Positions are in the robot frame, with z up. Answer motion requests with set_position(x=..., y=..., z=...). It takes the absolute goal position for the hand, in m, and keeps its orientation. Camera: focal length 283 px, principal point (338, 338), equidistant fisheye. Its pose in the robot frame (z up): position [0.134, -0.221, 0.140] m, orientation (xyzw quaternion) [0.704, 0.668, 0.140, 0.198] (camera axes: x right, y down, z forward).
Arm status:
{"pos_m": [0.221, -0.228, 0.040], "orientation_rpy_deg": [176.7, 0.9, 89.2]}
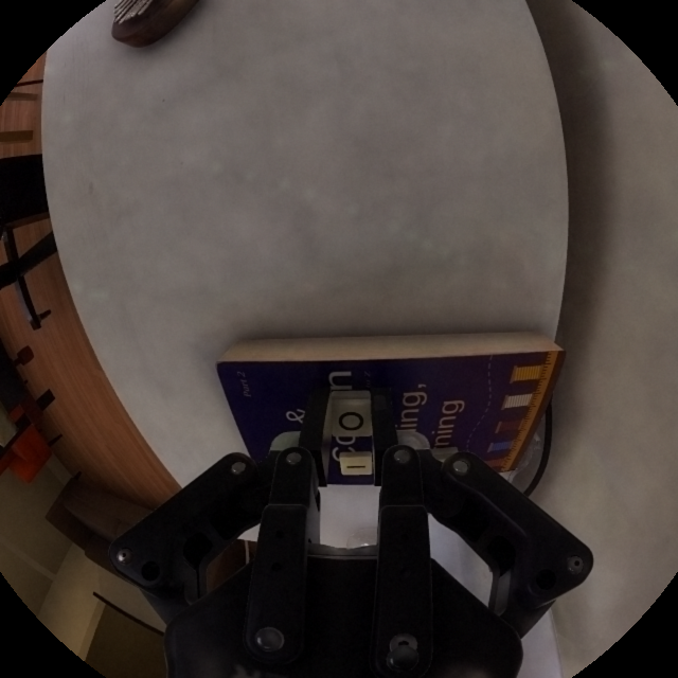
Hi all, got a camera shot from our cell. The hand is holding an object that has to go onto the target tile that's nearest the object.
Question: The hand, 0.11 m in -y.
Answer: set_position(x=0.221, y=-0.338, z=0.040)
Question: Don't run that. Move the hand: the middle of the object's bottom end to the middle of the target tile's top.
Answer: set_position(x=0.223, y=-0.228, z=0.034)
